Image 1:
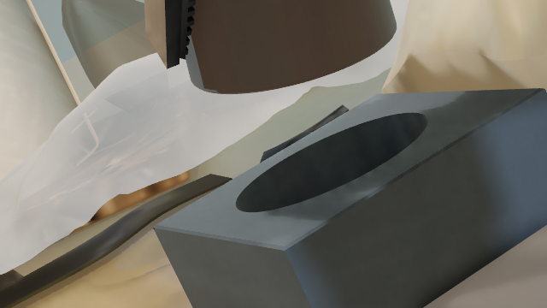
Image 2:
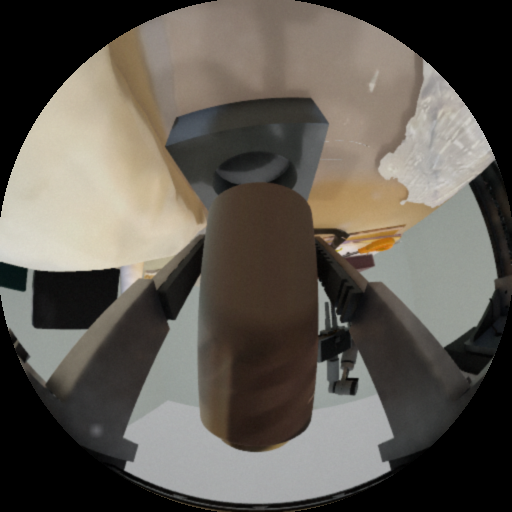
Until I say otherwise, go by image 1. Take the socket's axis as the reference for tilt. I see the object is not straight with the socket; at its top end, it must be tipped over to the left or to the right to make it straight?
It must be tipped to the left.
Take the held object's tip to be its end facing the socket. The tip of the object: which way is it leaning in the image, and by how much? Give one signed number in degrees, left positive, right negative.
9°
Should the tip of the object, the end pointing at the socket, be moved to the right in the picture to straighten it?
Yes
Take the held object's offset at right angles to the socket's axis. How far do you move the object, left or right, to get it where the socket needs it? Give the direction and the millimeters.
3.0 mm left
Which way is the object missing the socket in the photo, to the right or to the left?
It's missing it to the right.
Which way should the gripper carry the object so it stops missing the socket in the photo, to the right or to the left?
It should carry it to the left.
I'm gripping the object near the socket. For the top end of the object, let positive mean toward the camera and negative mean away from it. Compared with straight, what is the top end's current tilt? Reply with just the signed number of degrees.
7
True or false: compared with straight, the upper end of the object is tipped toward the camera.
True
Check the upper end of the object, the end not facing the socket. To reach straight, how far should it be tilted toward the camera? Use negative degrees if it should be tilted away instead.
-7°
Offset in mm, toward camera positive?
8.2 mm
